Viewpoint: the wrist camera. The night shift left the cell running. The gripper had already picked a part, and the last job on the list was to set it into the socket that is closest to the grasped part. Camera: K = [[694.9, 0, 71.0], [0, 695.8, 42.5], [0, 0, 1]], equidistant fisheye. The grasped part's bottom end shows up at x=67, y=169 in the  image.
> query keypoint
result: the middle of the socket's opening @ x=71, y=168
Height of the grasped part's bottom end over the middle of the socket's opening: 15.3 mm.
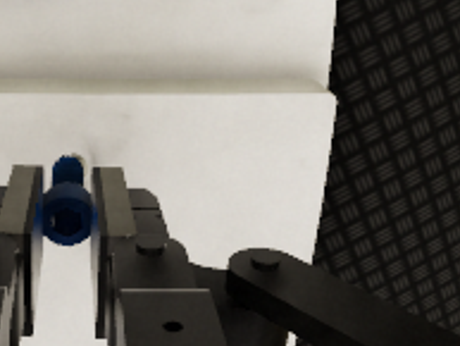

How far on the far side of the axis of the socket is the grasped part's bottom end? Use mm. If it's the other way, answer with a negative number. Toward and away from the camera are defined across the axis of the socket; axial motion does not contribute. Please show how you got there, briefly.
Leading end at x=67, y=169, socket at x=71, y=168
Gap along the axis ≈ 15.3 mm
Pushed straight in, it lands at x=66, y=146
Its miss has a component of 22.7 px to the near side
Scale that way ≈ 3.31 px/mm
Offset = 22.7 / 3.31 = 6.9 mm
Answer: -6.9
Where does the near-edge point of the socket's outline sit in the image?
x=70, y=153
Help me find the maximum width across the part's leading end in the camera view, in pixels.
31
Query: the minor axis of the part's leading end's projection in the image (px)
28
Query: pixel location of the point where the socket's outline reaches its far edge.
x=72, y=183
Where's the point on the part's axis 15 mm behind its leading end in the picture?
x=67, y=196
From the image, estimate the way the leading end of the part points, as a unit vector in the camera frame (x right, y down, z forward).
[0.00, -0.25, 0.97]
